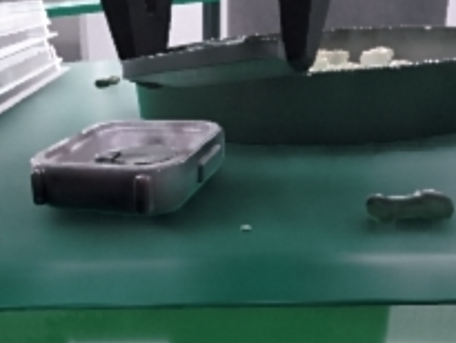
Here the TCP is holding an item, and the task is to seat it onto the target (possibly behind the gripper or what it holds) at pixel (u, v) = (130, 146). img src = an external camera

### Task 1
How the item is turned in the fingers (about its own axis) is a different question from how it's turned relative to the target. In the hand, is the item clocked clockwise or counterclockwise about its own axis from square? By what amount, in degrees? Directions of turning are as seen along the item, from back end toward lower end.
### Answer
clockwise, 1°
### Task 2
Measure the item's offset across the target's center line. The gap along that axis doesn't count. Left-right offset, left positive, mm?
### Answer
-19 mm
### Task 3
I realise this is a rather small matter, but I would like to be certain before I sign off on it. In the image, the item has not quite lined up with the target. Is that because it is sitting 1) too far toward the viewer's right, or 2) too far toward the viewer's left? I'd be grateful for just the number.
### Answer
1
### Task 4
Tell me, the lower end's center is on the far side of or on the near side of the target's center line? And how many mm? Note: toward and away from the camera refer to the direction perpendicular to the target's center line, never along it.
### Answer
near side, 7 mm
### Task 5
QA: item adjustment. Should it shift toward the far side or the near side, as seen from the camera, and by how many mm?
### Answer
Far side, 7 mm
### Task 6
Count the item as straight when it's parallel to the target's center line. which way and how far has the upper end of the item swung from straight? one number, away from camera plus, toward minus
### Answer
+14°
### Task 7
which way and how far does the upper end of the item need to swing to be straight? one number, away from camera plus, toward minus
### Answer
-14°
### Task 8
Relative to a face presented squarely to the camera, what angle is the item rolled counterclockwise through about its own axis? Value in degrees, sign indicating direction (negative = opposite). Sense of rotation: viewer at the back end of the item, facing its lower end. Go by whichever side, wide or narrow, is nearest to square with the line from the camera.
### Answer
-16
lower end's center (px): (220, 75)
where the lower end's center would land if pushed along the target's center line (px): (220, 149)
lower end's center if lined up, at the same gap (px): (127, 77)
